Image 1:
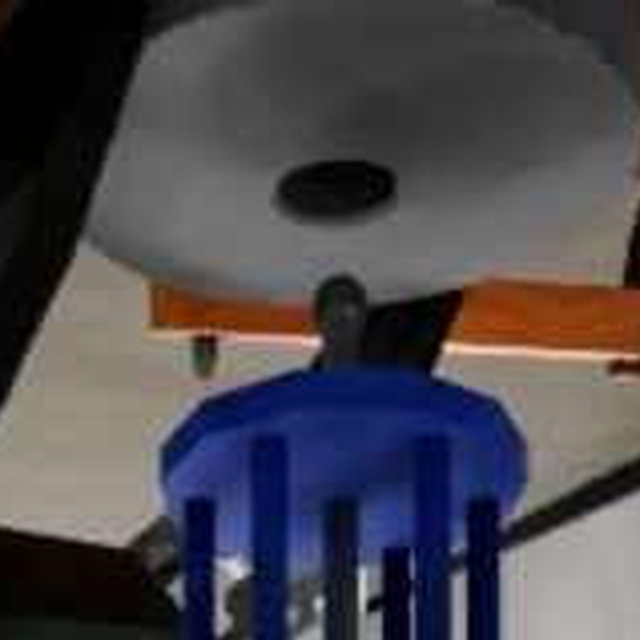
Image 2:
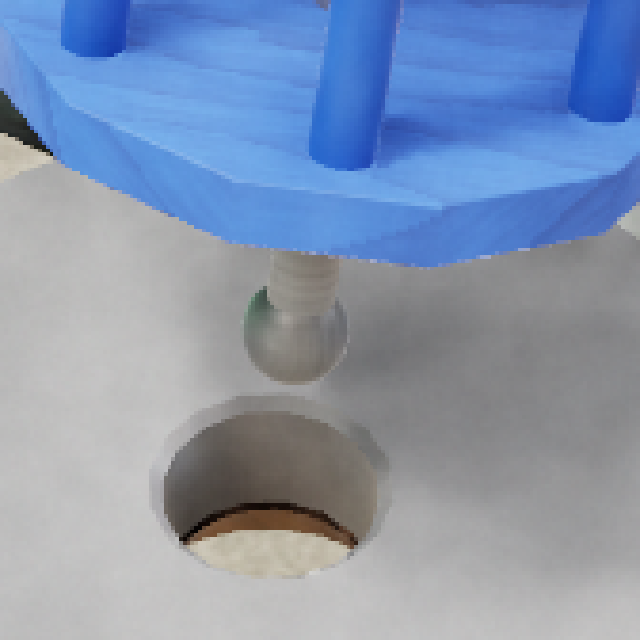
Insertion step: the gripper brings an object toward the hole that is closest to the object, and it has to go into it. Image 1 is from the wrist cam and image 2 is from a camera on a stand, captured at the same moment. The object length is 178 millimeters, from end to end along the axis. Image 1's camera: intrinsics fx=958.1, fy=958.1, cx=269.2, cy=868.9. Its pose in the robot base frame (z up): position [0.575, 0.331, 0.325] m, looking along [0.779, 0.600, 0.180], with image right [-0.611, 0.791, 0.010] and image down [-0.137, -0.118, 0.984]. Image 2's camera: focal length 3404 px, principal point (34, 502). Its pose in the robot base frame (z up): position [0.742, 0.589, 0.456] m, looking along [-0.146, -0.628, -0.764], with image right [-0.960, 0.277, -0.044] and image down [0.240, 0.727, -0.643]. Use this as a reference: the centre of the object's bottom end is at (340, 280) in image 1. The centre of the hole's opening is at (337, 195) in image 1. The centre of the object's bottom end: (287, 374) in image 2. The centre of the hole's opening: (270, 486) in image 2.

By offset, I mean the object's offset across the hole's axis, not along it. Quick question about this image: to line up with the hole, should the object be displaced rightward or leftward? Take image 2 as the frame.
It should be displaced leftward.
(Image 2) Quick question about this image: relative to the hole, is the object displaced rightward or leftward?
It's displaced rightward.
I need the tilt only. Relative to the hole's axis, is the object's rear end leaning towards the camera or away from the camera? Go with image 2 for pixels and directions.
Away
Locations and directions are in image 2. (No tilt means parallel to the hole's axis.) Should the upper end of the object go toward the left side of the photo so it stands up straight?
Yes
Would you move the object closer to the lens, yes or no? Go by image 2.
Yes
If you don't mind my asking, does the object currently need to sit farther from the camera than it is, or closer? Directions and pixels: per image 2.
closer
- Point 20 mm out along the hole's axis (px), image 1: (336, 350)
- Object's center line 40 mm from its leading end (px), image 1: (340, 560)
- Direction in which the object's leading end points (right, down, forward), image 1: [0.00, -1.00, 0.05]
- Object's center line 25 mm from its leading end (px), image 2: (335, 87)
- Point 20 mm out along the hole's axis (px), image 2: (272, 307)
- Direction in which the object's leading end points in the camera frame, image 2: [-0.09, 0.78, 0.62]
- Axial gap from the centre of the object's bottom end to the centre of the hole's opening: 11 mm
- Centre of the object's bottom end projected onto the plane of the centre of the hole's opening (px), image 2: (286, 474)
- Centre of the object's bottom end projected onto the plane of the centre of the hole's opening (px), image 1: (340, 189)
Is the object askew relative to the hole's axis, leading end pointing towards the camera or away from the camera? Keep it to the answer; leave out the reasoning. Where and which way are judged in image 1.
Away
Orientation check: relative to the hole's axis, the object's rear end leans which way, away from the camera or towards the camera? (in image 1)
Towards
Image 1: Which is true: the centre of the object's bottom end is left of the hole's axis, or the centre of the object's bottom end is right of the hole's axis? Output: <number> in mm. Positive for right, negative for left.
0
